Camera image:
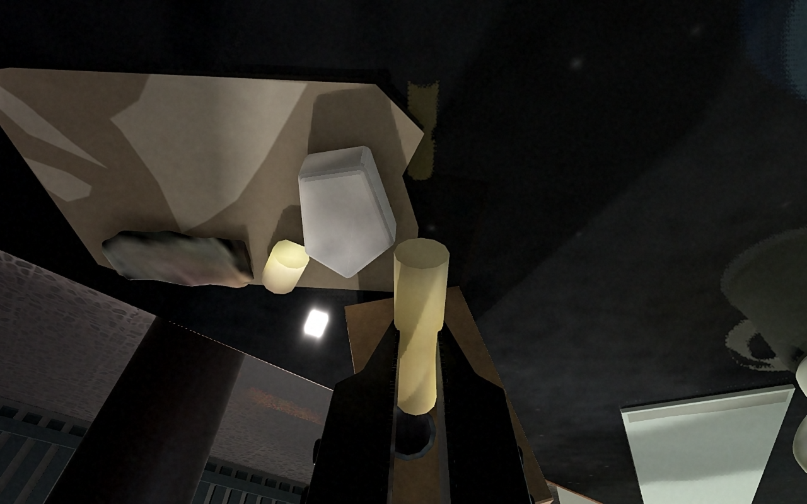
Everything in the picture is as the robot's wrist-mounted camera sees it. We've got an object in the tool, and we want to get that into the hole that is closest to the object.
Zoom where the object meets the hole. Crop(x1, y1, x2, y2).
crop(310, 290, 510, 490)
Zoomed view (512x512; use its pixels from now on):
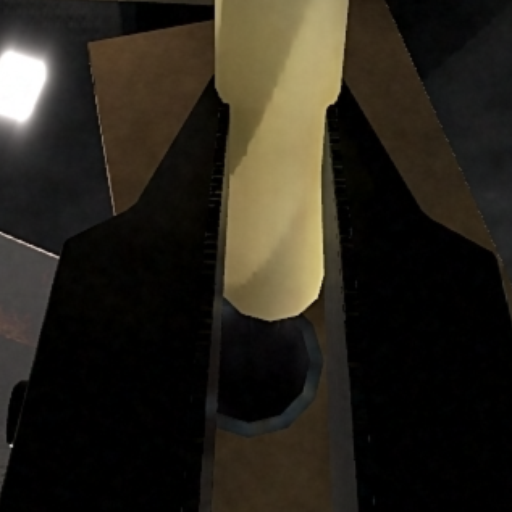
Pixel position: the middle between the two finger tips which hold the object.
[276, 78]
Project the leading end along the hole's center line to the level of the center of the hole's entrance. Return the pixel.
[265, 339]
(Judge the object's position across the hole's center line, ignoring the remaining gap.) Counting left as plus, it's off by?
-2.1 mm
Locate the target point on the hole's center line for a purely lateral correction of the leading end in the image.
[252, 293]
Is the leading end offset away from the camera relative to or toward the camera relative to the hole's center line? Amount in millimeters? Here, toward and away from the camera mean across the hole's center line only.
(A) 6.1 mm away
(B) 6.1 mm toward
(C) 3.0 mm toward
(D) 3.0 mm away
D
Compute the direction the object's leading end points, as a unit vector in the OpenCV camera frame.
[-0.01, 0.83, 0.56]
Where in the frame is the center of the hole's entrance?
[250, 359]
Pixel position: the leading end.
[270, 272]
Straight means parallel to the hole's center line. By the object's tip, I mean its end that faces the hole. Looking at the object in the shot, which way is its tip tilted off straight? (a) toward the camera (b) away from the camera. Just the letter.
a
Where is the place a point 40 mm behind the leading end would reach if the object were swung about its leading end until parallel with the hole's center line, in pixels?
[281, 93]
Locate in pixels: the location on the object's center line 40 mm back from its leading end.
[279, 43]
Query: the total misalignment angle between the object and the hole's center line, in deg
10 degrees
